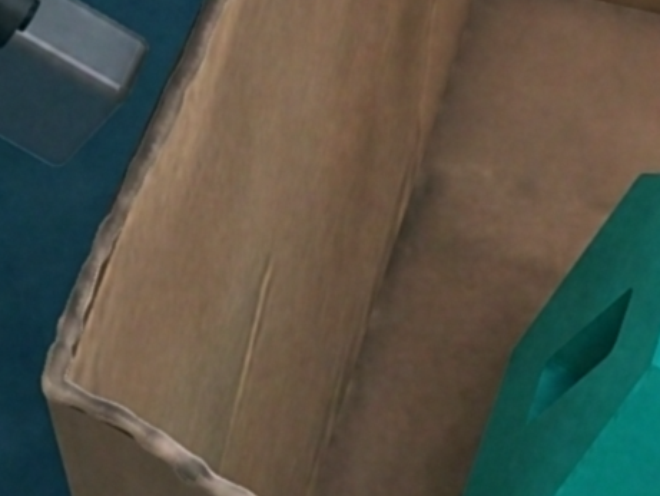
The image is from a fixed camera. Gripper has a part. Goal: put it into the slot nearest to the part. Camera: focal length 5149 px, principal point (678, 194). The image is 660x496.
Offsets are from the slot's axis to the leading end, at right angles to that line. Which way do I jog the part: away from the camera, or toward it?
away
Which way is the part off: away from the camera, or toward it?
toward
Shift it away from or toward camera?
Away
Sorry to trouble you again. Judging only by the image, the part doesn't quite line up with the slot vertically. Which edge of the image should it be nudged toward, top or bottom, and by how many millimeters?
Top, 2.7 mm
